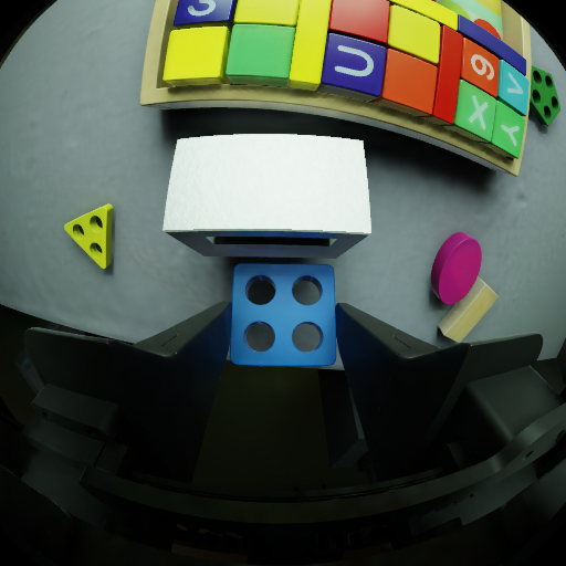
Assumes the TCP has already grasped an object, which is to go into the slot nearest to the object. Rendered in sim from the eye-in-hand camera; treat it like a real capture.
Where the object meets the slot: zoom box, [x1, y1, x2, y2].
[130, 210, 350, 430]
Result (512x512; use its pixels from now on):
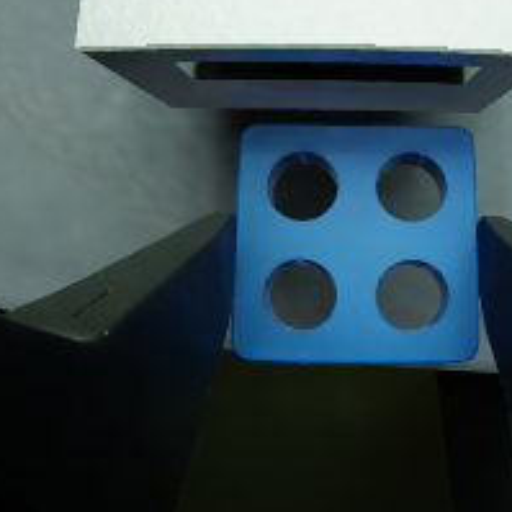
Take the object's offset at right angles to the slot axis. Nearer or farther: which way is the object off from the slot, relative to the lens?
Farther
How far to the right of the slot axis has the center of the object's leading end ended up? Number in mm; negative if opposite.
5.5
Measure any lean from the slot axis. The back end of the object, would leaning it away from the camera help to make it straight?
Yes
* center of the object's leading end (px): [357, 130]
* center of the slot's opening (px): [327, 72]
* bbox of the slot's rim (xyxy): [173, 62, 481, 84]
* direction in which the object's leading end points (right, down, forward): [0.01, -0.97, 0.24]
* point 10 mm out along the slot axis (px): [326, 130]
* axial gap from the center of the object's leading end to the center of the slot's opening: 7.6 mm
